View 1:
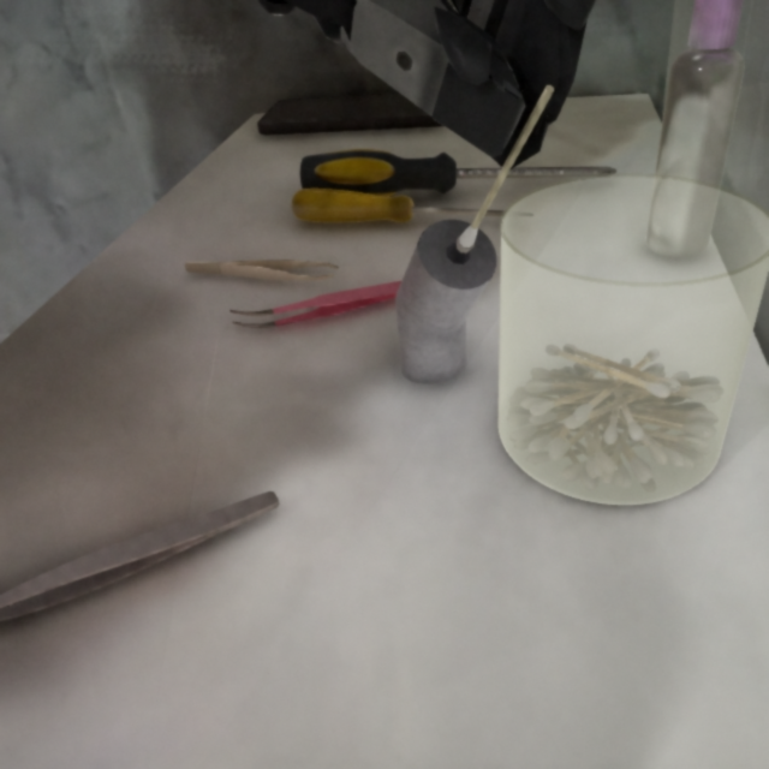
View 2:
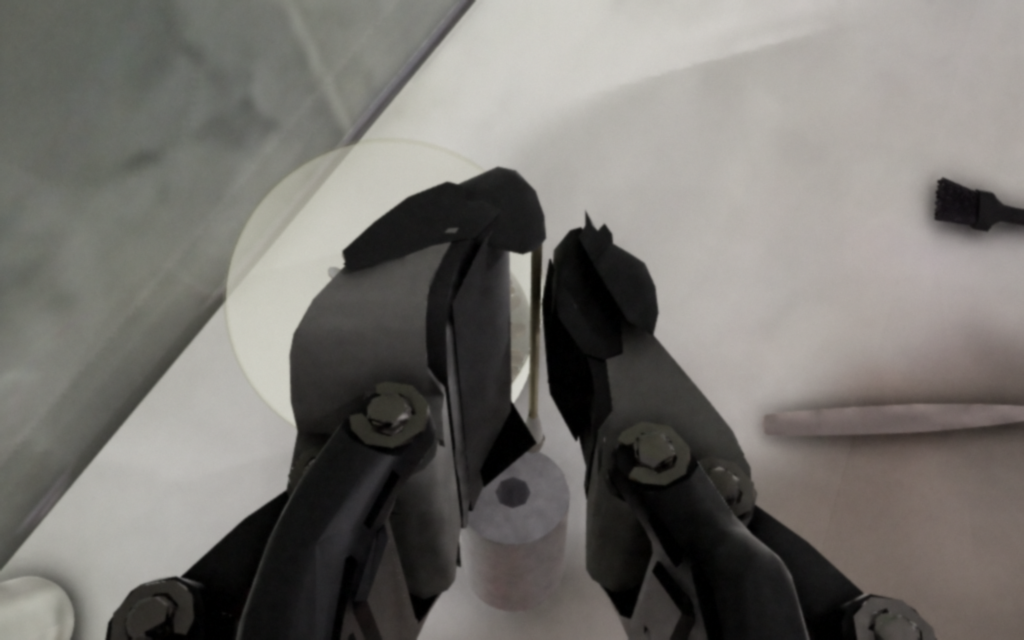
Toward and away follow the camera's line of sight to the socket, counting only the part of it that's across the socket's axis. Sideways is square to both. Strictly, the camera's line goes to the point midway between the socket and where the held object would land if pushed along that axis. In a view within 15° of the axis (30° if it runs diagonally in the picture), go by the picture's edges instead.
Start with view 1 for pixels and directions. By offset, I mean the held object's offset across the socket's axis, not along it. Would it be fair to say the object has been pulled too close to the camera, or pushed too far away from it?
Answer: pulled
